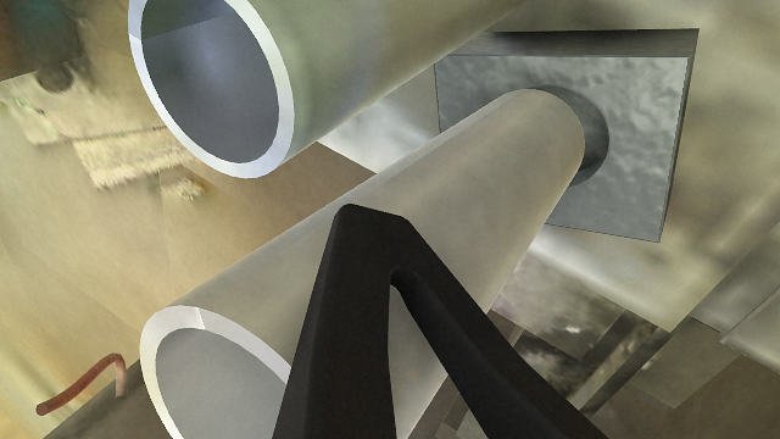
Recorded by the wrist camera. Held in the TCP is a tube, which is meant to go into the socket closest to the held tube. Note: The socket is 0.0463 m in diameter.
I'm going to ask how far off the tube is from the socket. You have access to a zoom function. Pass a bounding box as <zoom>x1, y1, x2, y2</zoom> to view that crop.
<zoom>340, 50, 700, 410</zoom>
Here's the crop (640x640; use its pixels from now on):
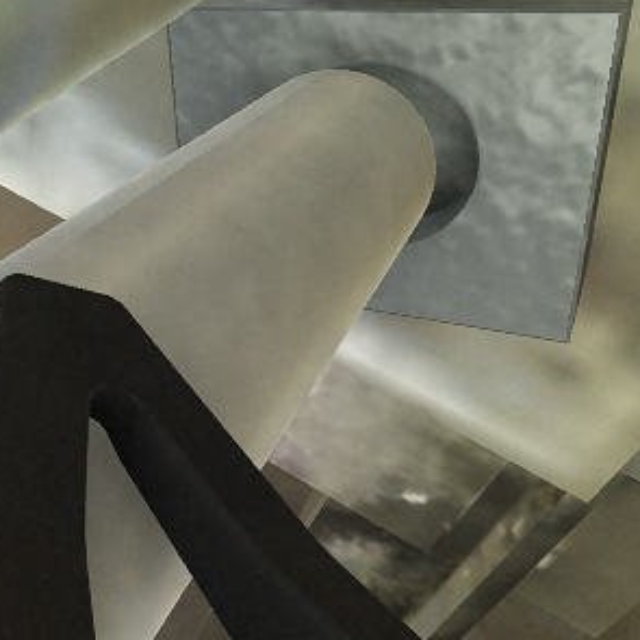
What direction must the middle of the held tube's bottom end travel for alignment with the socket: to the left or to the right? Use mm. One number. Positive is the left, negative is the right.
-7.3
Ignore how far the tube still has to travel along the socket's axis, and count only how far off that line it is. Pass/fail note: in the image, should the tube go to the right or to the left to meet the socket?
To the right
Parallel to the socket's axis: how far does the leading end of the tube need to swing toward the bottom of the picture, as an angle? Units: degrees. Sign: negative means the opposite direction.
-8
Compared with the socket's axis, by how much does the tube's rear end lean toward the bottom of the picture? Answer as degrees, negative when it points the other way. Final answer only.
-8
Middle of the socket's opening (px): [372, 158]
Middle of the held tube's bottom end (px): [332, 168]
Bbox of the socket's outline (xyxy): [278, 60, 479, 246]
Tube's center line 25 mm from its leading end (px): [299, 201]
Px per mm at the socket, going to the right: 4.4
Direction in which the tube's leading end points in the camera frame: [0.49, -0.39, 0.78]
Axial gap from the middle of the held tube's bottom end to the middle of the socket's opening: 6.6 mm
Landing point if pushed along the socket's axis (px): [341, 157]
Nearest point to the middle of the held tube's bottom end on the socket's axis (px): [364, 169]
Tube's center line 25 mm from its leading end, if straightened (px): [296, 215]
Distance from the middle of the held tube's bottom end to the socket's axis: 7.4 mm
